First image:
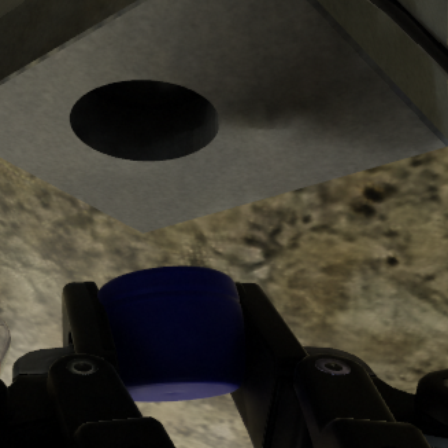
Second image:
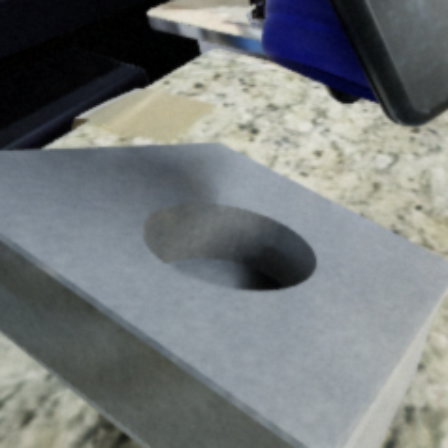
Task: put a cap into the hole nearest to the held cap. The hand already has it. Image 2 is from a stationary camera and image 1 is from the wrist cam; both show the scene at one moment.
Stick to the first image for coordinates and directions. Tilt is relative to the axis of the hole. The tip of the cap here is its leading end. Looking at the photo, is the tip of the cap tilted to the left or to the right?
To the left.
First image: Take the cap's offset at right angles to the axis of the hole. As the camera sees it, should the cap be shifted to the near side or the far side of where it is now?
the near side
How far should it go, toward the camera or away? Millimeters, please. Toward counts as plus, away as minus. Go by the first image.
+13.9 mm
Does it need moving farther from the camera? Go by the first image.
No.
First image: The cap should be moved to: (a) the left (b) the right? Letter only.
a
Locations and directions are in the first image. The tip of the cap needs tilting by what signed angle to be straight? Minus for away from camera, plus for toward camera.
-2.7°
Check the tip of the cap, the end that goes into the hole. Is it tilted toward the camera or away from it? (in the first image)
Toward the camera
